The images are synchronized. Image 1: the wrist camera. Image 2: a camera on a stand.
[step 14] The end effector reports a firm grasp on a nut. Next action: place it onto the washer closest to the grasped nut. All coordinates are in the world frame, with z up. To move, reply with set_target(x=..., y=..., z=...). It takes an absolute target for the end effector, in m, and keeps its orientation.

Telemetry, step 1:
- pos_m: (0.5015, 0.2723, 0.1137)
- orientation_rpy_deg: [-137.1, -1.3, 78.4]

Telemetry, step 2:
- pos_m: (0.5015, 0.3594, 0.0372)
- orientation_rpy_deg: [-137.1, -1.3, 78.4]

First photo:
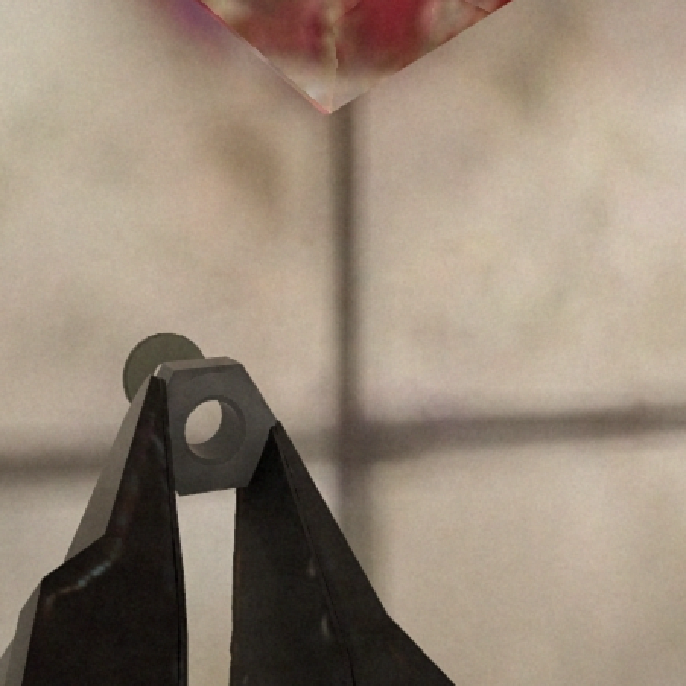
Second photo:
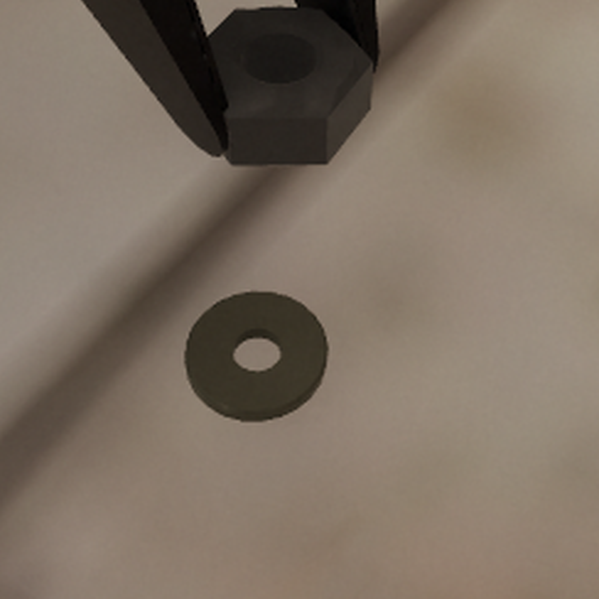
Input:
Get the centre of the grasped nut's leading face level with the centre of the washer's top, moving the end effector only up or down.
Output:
set_target(x=0.5015, y=0.3594, z=0.0037)
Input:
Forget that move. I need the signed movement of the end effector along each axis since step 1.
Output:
(0.0000, 0.0871, -0.0765)
